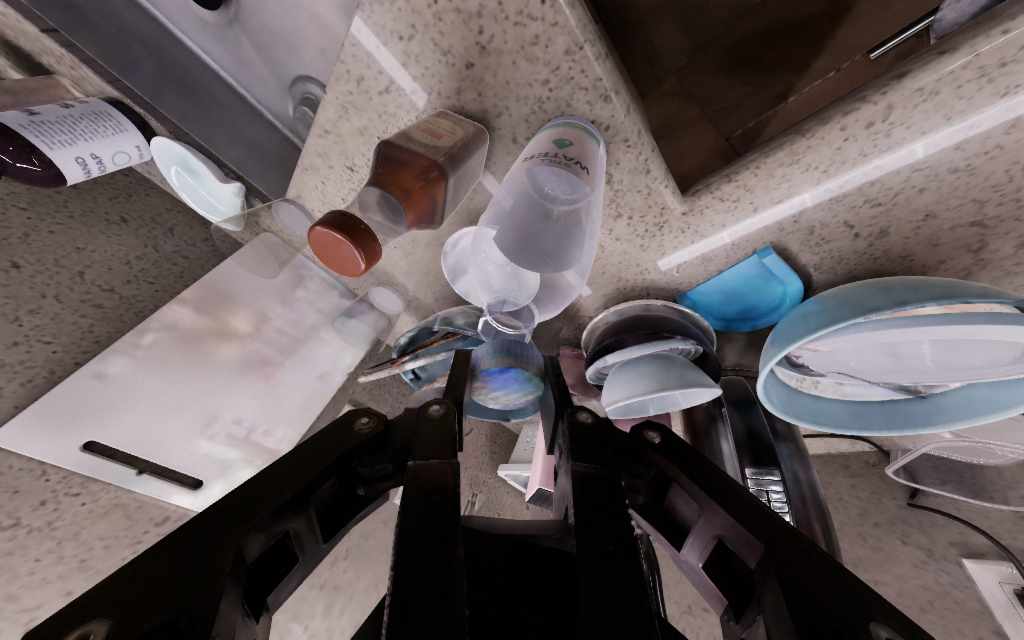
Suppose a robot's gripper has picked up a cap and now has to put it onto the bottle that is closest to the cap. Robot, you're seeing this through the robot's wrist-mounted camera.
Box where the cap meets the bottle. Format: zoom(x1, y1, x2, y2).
zoom(470, 270, 620, 420)
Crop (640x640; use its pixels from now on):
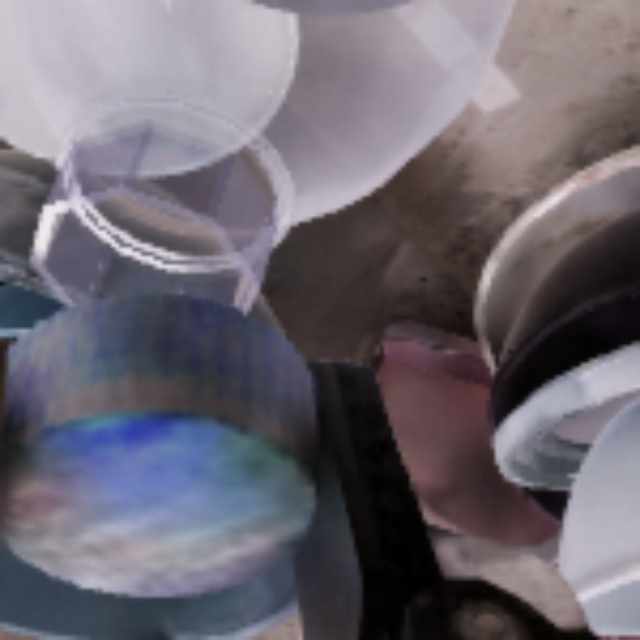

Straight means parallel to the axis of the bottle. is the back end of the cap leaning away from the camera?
no

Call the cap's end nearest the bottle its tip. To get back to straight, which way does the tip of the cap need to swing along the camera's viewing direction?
Toward the camera

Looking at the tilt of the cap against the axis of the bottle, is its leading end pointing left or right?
Left

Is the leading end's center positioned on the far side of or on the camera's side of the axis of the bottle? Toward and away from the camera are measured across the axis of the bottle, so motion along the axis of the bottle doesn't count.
Camera's side

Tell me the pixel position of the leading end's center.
[154, 397]

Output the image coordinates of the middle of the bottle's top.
[142, 273]

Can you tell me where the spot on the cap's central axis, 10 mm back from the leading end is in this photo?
[152, 478]

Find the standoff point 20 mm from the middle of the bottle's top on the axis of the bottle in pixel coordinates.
[91, 414]

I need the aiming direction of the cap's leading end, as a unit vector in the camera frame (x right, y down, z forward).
[0.01, -0.69, 0.72]

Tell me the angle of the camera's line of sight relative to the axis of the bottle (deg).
51

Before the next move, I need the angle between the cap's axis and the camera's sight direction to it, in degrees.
52

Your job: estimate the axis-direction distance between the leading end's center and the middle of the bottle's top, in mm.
17.4

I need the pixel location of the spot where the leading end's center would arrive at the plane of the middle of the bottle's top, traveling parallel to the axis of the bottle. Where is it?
[194, 274]

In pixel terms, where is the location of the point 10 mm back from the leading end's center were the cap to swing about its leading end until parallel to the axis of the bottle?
[128, 478]

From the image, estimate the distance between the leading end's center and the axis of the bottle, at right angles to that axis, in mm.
6.3
